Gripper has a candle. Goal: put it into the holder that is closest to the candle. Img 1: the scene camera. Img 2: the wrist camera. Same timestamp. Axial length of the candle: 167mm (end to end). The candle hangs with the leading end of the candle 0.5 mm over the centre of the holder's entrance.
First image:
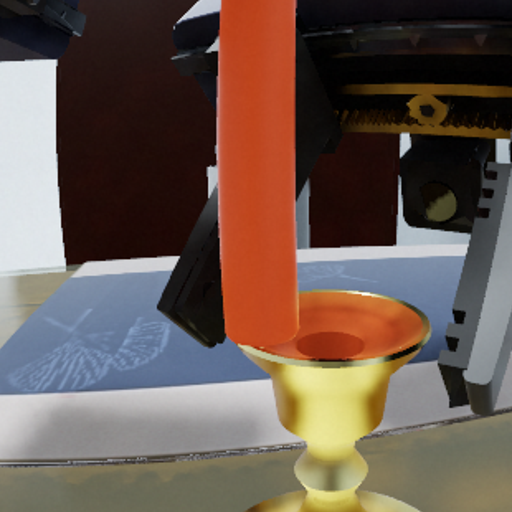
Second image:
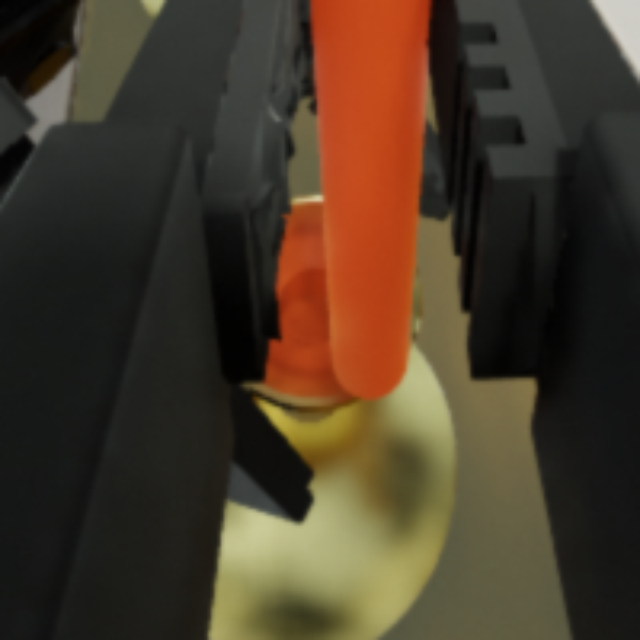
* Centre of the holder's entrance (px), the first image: (330, 318)
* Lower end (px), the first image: (262, 335)
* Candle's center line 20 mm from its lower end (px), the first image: (256, 205)
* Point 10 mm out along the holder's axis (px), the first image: (330, 262)
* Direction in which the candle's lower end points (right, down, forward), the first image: [0.00, 0.97, 0.24]
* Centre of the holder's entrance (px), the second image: (316, 288)
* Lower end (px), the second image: (370, 359)
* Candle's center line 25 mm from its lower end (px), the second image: (370, 277)
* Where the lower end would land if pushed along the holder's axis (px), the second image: (369, 361)
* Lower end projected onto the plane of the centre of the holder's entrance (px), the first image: (262, 338)

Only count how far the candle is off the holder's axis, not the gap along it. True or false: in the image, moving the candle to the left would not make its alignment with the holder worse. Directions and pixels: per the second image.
True

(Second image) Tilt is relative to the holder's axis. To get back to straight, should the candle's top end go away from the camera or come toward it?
Away

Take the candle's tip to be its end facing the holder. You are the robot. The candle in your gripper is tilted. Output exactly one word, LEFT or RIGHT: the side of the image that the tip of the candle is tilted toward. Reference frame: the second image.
RIGHT

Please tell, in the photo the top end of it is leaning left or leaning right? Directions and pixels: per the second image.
left

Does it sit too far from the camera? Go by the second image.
No.

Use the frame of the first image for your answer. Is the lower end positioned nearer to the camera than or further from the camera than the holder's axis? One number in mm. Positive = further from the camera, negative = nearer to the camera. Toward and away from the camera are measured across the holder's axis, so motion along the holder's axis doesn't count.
-8.3
